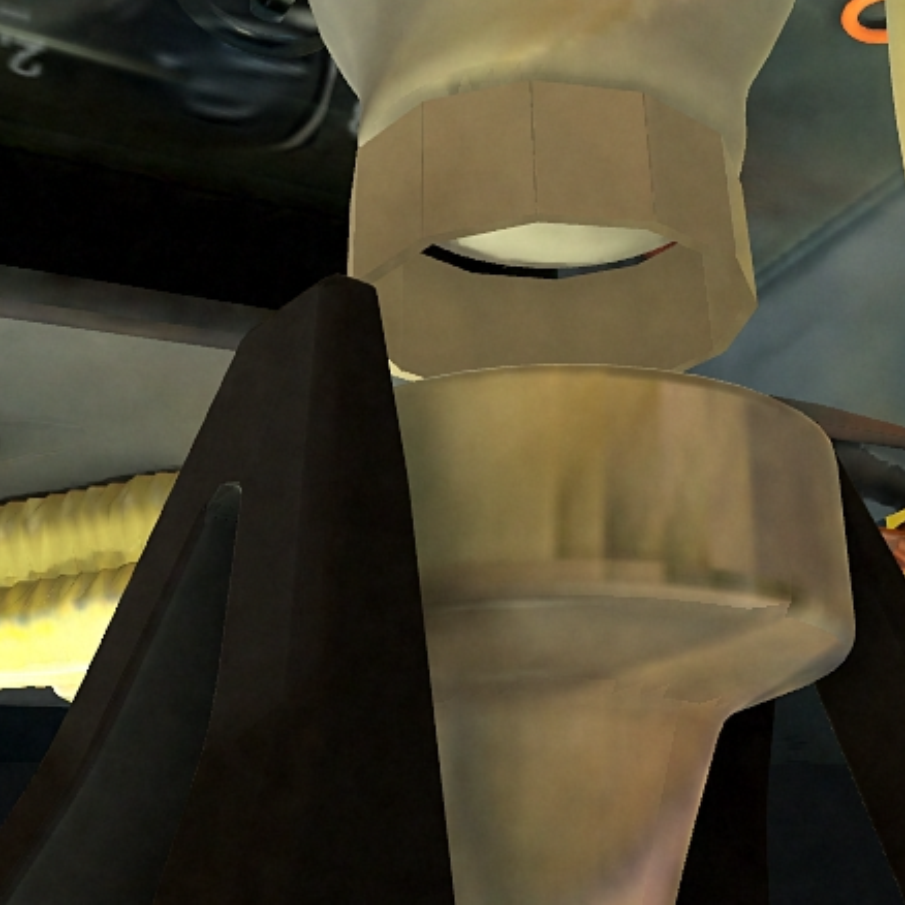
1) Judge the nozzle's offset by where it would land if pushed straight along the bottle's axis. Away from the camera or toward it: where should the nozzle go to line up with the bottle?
Away from it
